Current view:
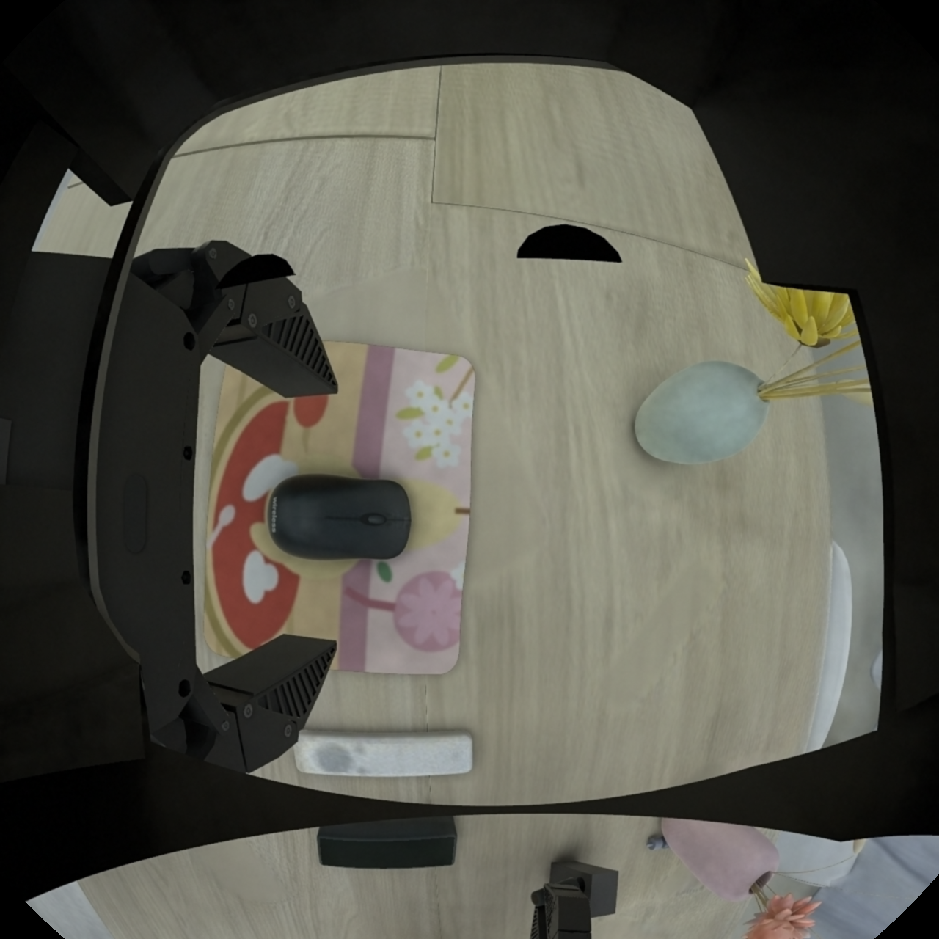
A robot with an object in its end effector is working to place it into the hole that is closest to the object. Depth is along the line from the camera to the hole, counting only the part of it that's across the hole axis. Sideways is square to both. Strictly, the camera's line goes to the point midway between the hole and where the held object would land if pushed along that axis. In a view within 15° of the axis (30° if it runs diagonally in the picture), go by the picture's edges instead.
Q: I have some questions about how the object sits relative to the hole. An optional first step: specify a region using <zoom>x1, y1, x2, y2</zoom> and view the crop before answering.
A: <zoom>490, 820, 600, 930</zoom>
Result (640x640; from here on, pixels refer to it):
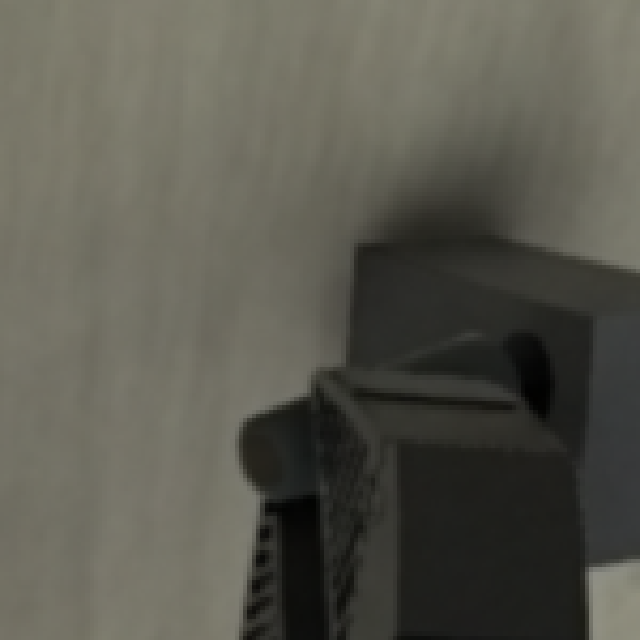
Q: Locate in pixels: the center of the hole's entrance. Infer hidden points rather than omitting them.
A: (522, 383)
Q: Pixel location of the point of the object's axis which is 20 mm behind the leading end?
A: (382, 413)
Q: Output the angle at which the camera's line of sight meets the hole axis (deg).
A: 61
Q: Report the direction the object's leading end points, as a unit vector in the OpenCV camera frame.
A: [0.89, 0.26, 0.38]
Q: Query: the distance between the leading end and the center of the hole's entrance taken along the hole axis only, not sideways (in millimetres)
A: 7.5
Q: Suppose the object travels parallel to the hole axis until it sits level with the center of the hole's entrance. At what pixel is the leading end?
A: (529, 375)
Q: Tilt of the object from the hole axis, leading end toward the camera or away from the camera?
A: away
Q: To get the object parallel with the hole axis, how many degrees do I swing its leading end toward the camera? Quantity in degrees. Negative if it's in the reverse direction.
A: +10
